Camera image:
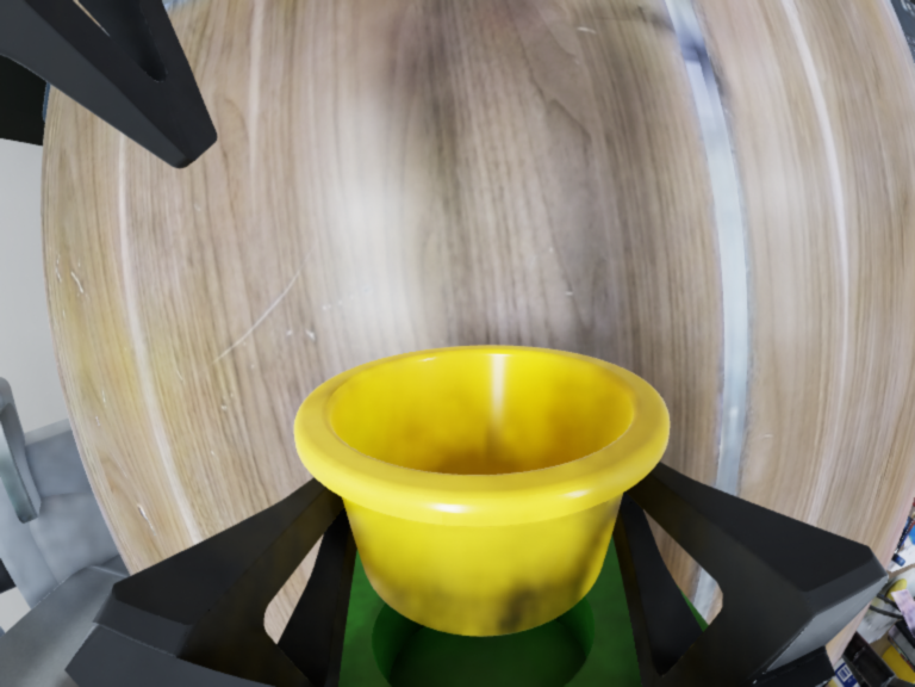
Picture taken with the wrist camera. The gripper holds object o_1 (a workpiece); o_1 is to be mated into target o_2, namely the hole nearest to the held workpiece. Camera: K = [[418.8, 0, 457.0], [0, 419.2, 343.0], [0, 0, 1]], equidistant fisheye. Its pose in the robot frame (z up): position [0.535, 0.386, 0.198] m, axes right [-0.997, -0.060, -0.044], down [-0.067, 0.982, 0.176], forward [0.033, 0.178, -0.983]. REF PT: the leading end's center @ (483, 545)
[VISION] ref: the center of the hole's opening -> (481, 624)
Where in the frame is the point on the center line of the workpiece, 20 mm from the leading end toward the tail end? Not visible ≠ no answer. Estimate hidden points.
(482, 489)
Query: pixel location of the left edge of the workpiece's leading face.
(365, 548)
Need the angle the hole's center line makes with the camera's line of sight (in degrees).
42
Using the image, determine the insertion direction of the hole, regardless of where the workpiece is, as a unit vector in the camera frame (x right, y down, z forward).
[0.11, 0.98, 0.17]
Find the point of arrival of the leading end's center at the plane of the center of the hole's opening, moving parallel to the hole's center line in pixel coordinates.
(491, 625)
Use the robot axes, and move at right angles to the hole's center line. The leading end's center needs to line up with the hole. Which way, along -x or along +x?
+x
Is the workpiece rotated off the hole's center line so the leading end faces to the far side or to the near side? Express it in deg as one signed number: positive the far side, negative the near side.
5
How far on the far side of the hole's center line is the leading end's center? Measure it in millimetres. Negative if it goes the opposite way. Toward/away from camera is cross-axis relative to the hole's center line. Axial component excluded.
-0.8
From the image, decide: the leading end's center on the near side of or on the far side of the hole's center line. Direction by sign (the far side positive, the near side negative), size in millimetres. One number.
-0.8
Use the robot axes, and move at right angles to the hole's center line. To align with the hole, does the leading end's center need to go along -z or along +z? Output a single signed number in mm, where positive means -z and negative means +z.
0.6
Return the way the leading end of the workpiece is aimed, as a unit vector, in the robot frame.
[-0.09, 0.99, -0.08]
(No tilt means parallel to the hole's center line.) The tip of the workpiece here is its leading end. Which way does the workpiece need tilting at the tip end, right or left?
Right
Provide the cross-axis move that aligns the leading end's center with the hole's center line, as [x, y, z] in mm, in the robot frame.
[3.1, 0.5, -0.6]
